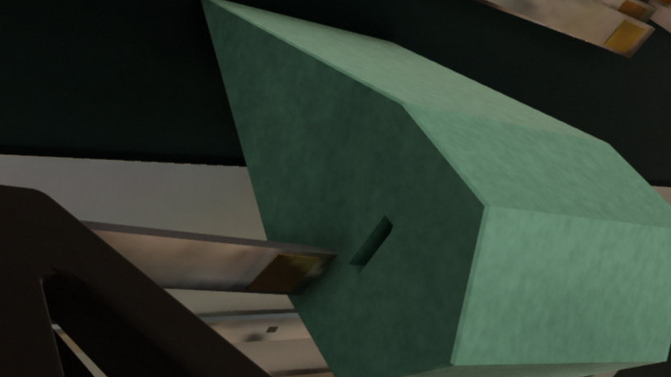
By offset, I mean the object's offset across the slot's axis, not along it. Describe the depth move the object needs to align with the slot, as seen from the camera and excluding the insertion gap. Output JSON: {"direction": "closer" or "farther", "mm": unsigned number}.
{"direction": "closer", "mm": 9.0}
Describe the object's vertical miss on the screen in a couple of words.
Too far down
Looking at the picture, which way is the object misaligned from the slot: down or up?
Down
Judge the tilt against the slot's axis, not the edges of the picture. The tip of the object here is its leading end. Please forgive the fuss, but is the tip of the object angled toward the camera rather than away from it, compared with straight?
No
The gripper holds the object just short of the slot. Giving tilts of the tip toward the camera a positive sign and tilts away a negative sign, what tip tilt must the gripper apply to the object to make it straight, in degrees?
+10°
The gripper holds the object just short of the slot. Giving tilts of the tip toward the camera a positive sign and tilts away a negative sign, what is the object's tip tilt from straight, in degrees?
-10°
